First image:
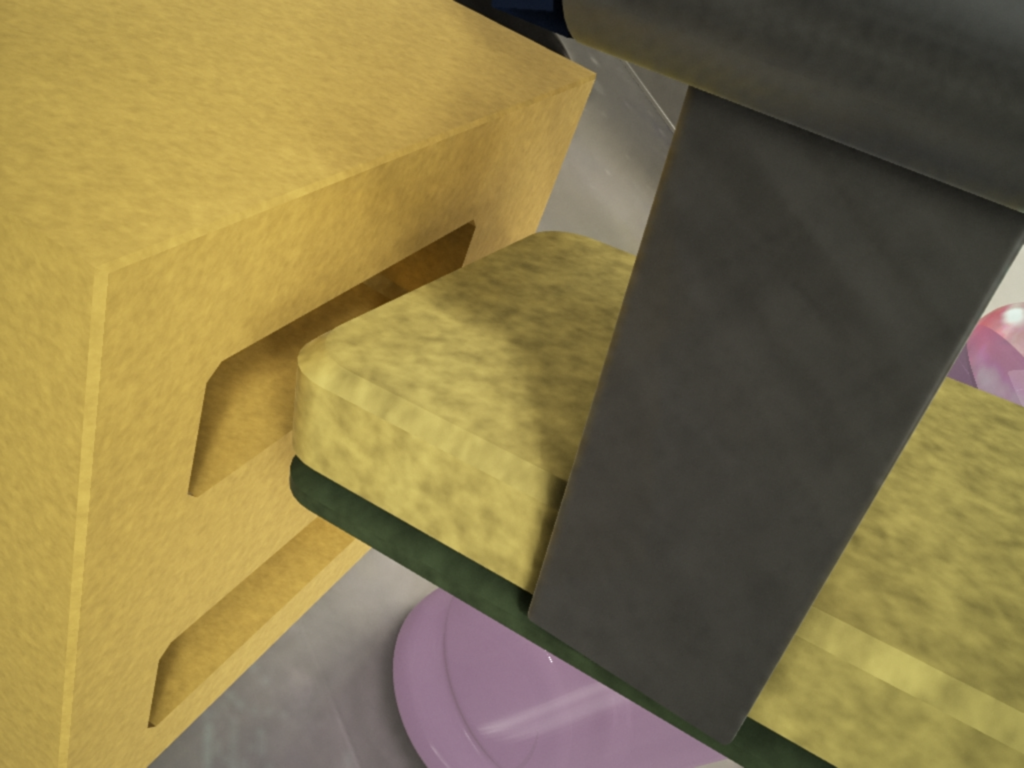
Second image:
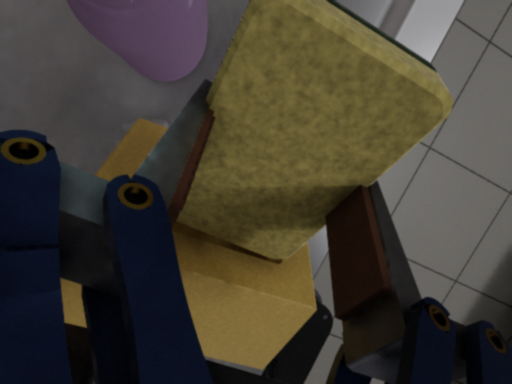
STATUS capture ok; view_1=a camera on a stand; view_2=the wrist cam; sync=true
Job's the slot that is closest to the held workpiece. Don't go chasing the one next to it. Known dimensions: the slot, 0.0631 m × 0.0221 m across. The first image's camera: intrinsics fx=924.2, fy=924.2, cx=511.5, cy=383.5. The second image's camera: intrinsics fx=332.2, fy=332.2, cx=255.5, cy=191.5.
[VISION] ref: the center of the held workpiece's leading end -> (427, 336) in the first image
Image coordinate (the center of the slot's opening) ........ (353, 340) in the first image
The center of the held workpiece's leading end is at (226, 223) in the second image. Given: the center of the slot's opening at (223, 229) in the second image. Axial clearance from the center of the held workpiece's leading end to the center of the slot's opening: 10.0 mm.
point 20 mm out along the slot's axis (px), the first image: (468, 411)
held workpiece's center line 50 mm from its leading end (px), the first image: (765, 495)
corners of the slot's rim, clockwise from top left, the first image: (208, 368), (479, 215), (442, 323), (185, 505)
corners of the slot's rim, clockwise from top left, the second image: (165, 195), (281, 233), (282, 265), (153, 225)
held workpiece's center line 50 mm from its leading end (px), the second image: (281, 149)
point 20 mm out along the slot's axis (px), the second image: (237, 200)
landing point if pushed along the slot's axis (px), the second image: (218, 238)
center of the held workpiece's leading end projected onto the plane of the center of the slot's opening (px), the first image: (369, 301)

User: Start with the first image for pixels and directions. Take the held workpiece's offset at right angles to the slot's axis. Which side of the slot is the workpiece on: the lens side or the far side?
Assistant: the lens side

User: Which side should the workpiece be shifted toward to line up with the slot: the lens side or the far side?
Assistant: the far side

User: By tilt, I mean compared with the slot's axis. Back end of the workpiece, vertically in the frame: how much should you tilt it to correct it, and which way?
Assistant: 5°, down

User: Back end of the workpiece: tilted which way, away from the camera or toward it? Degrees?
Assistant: Toward the camera, 10°

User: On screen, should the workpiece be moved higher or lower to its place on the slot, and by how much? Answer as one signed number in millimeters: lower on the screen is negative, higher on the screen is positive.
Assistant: -5.9 mm

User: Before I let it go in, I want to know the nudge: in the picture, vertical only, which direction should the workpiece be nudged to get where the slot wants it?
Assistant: Down
